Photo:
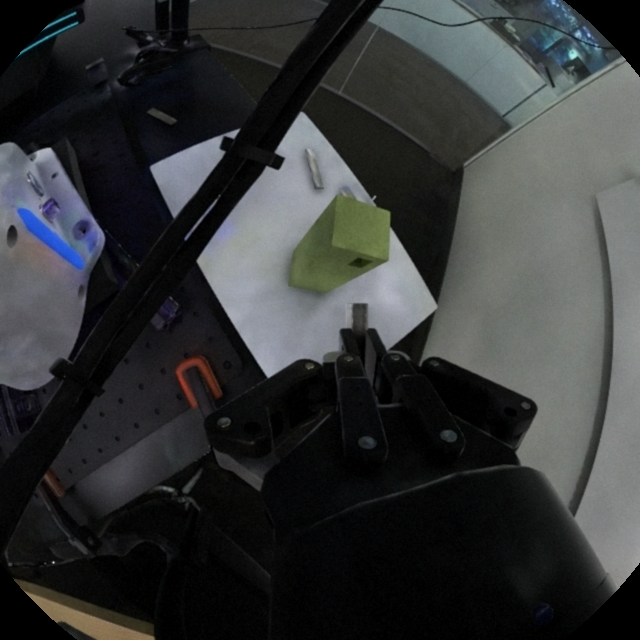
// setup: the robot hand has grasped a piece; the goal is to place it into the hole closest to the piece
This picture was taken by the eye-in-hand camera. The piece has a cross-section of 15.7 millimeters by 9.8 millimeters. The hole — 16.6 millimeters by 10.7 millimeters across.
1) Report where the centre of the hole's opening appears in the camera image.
[359, 263]
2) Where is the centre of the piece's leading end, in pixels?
[356, 303]
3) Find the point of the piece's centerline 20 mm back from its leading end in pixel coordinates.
[356, 335]
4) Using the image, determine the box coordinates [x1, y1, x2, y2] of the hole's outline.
[346, 257, 373, 268]
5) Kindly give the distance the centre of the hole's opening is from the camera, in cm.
17.9 cm
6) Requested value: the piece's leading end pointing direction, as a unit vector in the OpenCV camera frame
[0.01, -1.00, -0.02]
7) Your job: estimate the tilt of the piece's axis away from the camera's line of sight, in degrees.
88°
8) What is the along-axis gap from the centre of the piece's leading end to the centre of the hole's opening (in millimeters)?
27 mm
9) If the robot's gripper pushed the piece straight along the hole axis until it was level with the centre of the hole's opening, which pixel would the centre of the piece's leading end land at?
[359, 263]
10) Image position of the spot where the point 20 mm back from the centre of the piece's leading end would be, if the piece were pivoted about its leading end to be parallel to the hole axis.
[353, 335]
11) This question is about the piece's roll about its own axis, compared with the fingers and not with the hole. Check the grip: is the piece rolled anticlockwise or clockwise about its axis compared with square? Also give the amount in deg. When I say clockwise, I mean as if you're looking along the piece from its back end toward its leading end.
Clockwise, 8°
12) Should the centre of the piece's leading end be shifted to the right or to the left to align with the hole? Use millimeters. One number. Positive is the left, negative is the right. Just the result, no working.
0
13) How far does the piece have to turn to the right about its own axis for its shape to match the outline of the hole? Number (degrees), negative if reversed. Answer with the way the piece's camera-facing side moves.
9
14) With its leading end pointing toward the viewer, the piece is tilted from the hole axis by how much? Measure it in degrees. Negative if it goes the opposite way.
10
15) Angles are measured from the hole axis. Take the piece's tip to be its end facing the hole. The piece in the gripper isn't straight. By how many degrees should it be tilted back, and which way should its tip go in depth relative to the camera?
10°, tip away from the camera
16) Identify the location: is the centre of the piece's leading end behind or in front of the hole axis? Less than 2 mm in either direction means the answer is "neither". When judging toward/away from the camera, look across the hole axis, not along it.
neither
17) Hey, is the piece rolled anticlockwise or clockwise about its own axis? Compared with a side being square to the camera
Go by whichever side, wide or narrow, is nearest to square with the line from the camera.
Clockwise
